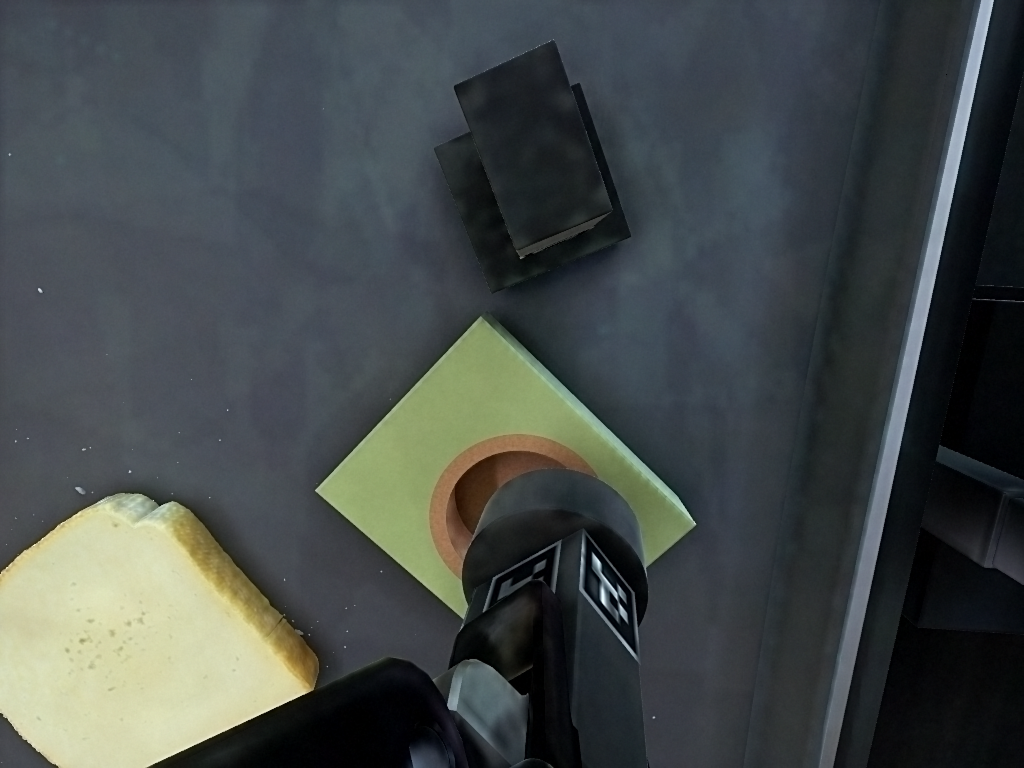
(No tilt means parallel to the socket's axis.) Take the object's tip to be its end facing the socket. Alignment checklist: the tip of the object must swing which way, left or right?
left
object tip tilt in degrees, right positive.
7
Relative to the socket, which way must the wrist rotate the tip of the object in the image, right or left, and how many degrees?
Left, 7 degrees
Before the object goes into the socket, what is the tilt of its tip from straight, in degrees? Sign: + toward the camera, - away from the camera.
+5°
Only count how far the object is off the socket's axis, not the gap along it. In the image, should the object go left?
Yes
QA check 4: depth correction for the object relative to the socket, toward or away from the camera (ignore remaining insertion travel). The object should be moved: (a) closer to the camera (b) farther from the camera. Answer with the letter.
b
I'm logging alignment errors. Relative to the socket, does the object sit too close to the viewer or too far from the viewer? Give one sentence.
It sits too close to the viewer.
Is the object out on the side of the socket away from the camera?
No
